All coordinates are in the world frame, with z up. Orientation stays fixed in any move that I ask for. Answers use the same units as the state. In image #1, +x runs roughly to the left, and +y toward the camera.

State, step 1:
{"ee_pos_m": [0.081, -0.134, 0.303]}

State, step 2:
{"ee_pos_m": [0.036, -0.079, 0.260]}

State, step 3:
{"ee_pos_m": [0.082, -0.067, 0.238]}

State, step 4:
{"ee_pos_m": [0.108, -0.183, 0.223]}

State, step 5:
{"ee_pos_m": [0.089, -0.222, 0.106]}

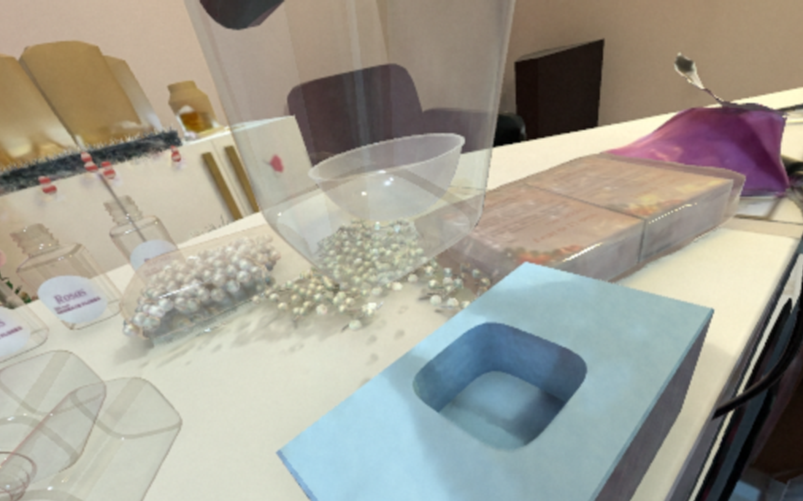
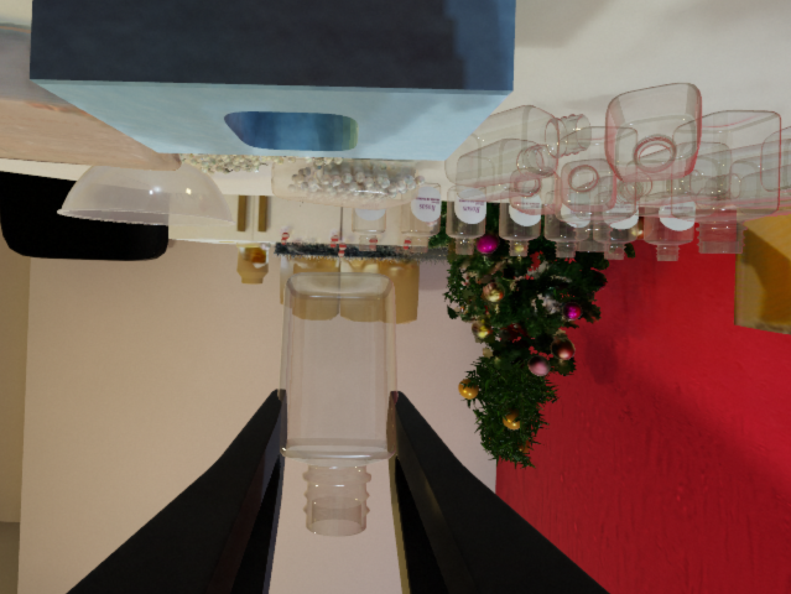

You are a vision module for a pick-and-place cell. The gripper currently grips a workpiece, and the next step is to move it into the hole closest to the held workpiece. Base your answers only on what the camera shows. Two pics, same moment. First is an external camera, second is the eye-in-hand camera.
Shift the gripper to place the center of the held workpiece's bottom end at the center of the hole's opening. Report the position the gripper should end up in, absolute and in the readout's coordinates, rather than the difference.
[0.072, -0.220, 0.068]

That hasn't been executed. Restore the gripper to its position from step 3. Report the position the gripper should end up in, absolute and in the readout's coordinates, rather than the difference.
[0.082, -0.067, 0.238]

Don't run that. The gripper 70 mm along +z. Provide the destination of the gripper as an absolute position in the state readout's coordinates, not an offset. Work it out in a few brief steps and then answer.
Now at [0.089, -0.222, 0.106]
Move by [0.000, 0.000, 0.070]
x: 0.089 + 0.000 = 0.089
y: -0.222 + 0.000 = -0.222
z: 0.106 + 0.070 = 0.176
Answer: [0.089, -0.222, 0.176]
